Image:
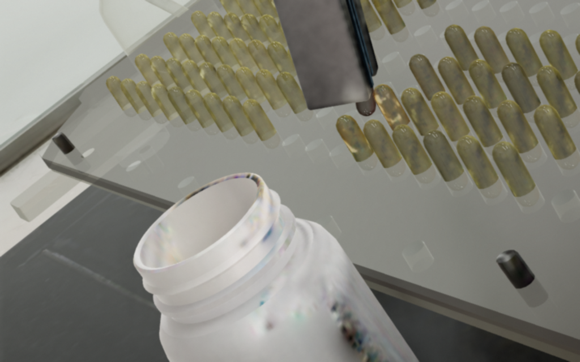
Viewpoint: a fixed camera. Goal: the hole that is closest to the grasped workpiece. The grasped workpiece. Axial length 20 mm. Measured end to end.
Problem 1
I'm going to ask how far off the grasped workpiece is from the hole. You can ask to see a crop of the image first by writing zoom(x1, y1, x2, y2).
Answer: zoom(310, 70, 410, 170)
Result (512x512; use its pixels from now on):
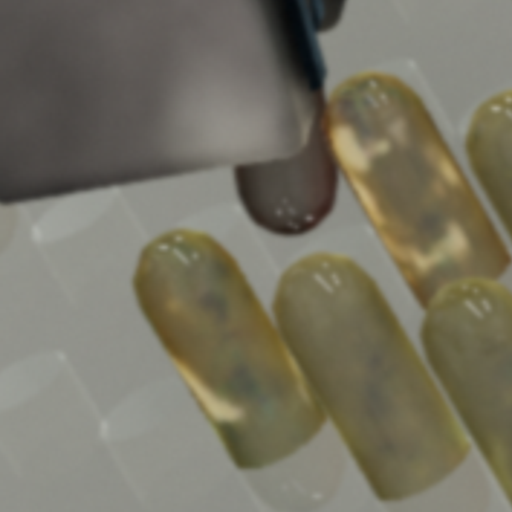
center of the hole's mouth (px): (326, 255)
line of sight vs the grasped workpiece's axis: 62°
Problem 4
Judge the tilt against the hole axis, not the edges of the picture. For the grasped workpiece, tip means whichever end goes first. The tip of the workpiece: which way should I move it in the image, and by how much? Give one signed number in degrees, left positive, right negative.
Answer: -18°
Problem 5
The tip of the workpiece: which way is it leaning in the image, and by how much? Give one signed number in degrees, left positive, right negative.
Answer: 18°
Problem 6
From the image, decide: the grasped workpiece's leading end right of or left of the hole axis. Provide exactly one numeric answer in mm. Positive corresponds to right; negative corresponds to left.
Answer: -0.8
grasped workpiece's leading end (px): (296, 229)
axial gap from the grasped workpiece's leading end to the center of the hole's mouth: 3.5 mm
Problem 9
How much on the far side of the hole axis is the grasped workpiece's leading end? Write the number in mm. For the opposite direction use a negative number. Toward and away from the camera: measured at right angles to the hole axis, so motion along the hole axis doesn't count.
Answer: -2.4
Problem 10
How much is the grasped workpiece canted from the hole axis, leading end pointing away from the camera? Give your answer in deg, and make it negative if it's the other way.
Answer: 8
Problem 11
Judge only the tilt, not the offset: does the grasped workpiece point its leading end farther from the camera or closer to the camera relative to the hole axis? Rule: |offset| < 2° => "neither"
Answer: farther
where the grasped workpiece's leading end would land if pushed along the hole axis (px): (323, 275)
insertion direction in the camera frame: [0.49, 0.78, 0.38]
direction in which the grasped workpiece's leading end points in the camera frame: [0.18, 0.85, 0.50]
